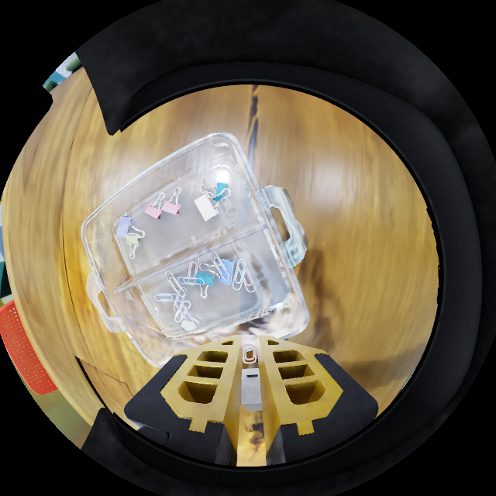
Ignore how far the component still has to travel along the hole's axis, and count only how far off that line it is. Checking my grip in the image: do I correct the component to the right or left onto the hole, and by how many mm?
Left, 1.8 mm
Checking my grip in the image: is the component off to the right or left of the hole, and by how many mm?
Right, 1.8 mm
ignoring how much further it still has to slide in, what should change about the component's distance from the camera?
make it farther
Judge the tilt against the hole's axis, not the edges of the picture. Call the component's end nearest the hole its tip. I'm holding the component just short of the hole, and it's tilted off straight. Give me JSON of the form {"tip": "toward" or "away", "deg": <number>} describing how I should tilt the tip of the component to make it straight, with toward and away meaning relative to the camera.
{"tip": "toward", "deg": 6}
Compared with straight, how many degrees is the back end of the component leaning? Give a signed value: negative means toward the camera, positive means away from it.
-6°
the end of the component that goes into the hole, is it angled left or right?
left
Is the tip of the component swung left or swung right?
It's swung left.
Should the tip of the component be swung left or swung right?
It should be swung right.
